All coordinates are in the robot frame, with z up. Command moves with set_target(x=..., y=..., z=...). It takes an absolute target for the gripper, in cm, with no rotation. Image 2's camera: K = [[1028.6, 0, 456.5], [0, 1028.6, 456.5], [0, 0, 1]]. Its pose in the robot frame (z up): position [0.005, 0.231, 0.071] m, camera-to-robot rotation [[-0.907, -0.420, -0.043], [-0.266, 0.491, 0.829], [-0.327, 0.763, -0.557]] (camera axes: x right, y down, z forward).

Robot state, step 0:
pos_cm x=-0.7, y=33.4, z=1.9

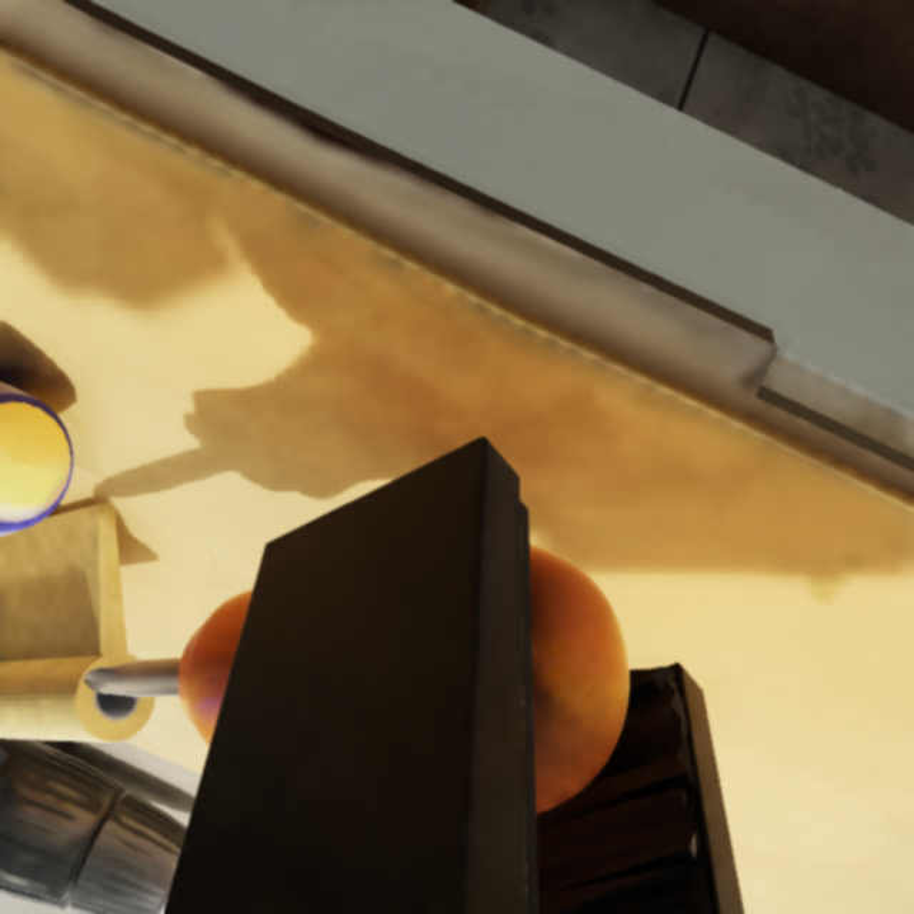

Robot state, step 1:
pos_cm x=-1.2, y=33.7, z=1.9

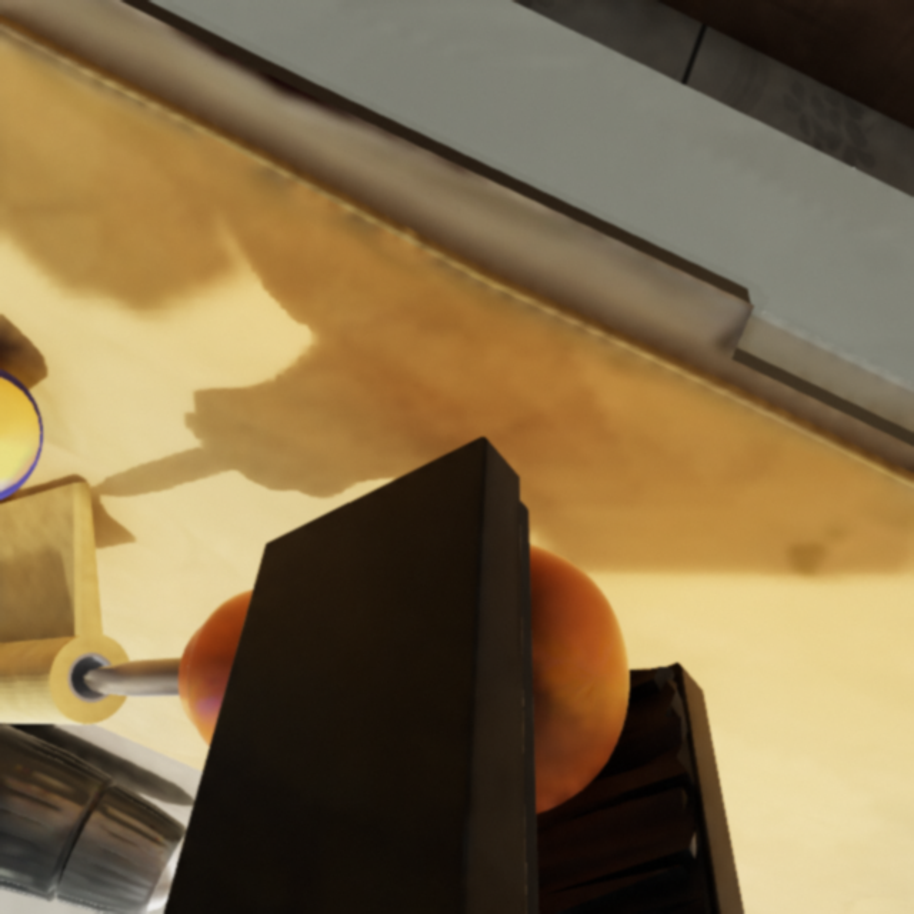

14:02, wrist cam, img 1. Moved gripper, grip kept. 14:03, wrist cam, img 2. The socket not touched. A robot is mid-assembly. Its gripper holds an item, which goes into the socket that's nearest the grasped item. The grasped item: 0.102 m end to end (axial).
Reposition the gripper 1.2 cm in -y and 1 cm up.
set_target(x=-1.2, y=32.5, z=2.9)

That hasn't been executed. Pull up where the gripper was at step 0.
x=-0.7, y=33.4, z=1.9

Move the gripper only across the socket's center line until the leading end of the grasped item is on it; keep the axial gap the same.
set_target(x=-1.5, y=33.9, z=1.6)
